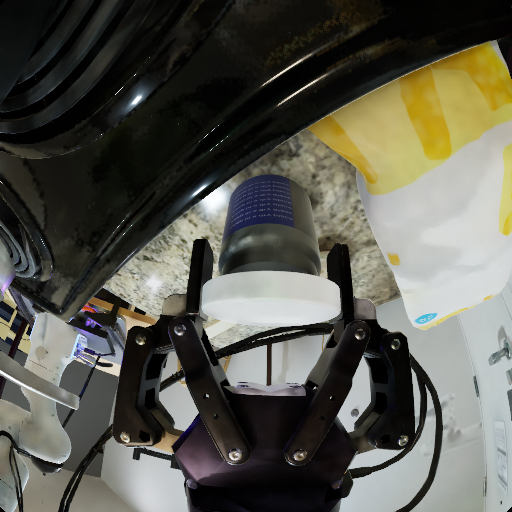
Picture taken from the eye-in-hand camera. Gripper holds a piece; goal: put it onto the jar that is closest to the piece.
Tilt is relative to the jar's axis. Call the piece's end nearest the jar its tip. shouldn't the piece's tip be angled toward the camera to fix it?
no
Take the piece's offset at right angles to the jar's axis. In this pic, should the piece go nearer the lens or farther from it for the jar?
Farther
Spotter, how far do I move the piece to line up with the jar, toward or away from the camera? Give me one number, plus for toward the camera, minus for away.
-20 mm
